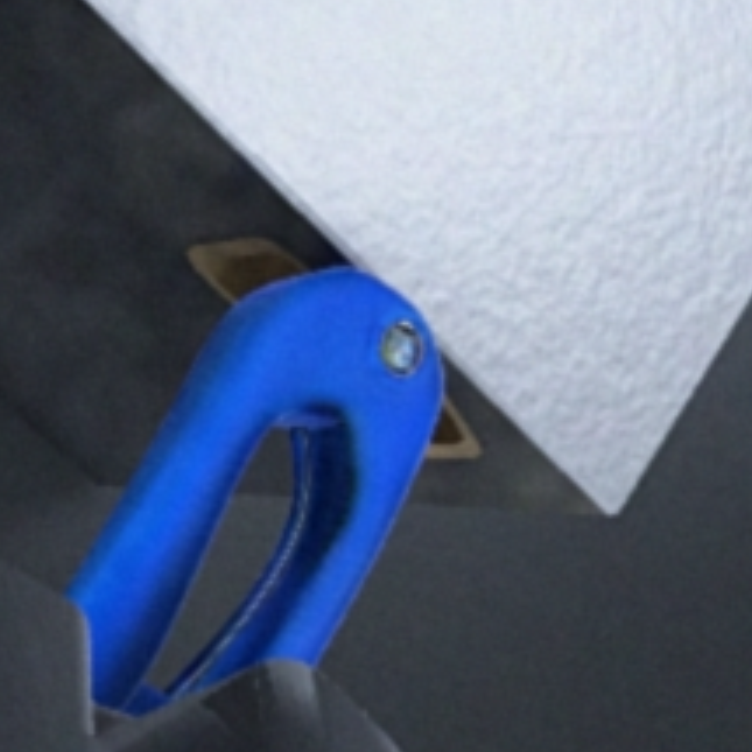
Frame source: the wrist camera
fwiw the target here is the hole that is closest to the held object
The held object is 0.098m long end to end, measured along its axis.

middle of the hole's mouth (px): [343, 352]
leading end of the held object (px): [377, 299]
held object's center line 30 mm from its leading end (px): [191, 629]
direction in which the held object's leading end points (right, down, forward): [0.46, -0.80, 0.38]
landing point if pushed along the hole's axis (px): [383, 290]
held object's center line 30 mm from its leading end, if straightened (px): [159, 624]
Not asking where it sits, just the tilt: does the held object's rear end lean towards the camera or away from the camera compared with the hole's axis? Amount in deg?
towards, 6°
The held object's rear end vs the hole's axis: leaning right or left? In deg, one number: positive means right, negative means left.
4
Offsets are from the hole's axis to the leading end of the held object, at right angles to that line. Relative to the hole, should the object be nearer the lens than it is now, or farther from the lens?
Farther
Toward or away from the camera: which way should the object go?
Away from the camera
